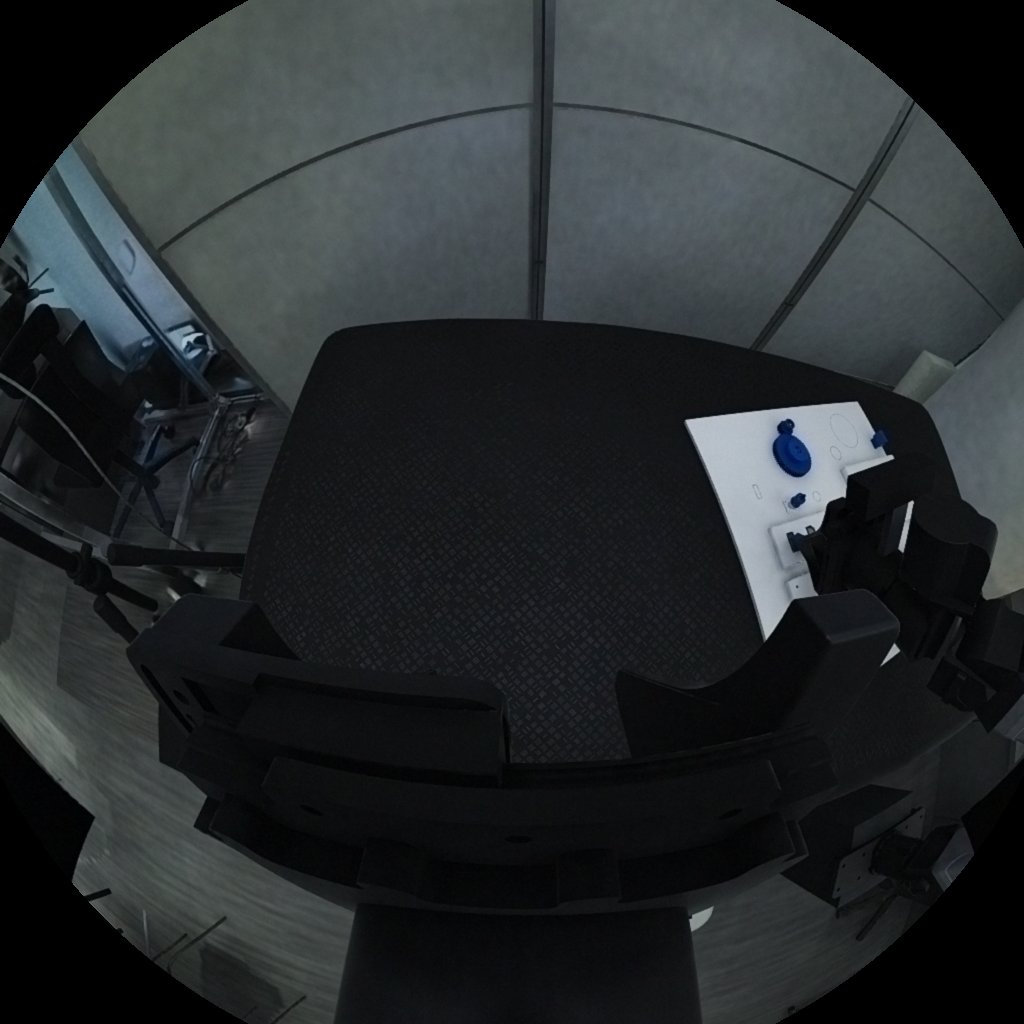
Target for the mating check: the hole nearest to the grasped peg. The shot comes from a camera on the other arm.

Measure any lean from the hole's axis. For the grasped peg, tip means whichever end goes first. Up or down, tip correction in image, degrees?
Down 12°

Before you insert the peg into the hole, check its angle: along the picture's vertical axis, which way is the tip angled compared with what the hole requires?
Up

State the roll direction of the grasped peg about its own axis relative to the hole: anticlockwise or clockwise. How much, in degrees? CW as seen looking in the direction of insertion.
Anticlockwise, 23 degrees

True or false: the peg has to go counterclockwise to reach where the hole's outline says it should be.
False.

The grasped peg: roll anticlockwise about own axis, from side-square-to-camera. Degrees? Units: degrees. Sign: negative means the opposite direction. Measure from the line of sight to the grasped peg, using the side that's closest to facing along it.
35

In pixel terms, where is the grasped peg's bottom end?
[795, 542]

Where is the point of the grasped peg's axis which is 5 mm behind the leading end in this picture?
[797, 542]

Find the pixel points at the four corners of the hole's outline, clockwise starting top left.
[787, 535], [792, 533], [797, 548], [793, 550]

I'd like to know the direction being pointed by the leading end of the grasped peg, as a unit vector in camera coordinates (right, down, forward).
[0.18, 0.10, 0.98]

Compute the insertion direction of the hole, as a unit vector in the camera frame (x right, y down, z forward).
[0.01, 0.38, 0.93]

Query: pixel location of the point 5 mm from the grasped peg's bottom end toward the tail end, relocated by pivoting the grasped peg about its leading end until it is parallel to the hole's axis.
[797, 541]

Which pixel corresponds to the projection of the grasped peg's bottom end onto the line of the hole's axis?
[794, 541]
